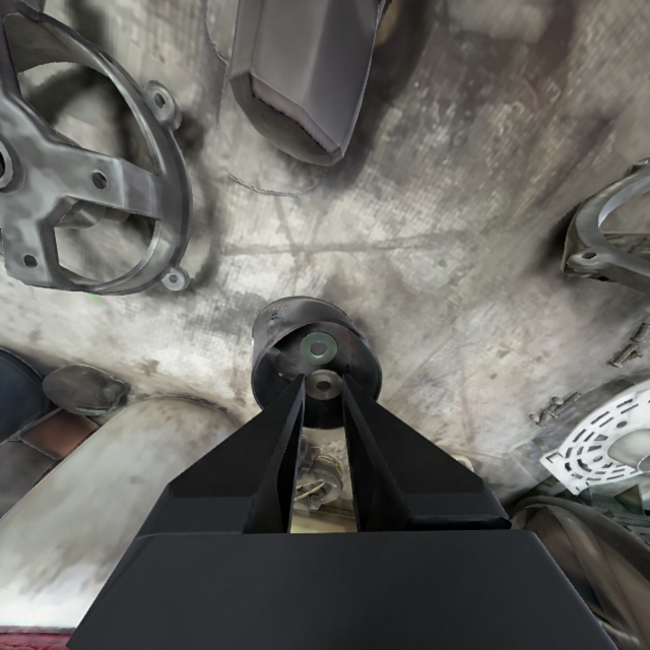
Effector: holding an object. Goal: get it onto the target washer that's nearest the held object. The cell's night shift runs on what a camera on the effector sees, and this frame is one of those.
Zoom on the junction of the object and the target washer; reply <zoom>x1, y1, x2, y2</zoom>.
<zoom>260, 310, 380, 430</zoom>
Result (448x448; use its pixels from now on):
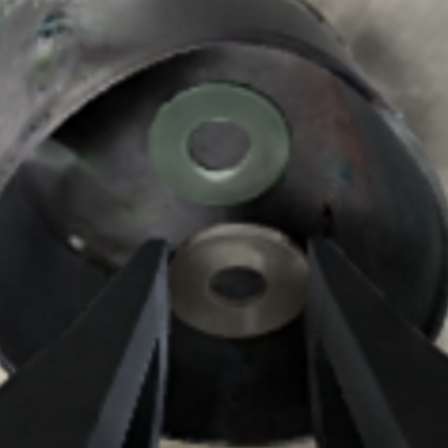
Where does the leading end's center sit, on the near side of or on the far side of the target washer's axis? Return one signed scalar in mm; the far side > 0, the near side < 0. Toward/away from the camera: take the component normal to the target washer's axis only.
10
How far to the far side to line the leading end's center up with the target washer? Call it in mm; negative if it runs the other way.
-10
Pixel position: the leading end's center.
(237, 277)
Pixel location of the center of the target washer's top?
(220, 147)
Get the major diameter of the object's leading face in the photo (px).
148
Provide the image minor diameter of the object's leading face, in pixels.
104
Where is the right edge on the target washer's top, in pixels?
(292, 145)
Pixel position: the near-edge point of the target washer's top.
(218, 83)
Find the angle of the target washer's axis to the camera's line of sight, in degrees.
32
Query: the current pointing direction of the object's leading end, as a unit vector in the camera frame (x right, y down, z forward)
[-0.02, -0.51, 0.86]
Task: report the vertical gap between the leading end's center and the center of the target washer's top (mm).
23
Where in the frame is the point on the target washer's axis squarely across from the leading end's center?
(221, 230)
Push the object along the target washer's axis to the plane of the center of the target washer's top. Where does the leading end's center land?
(234, 190)
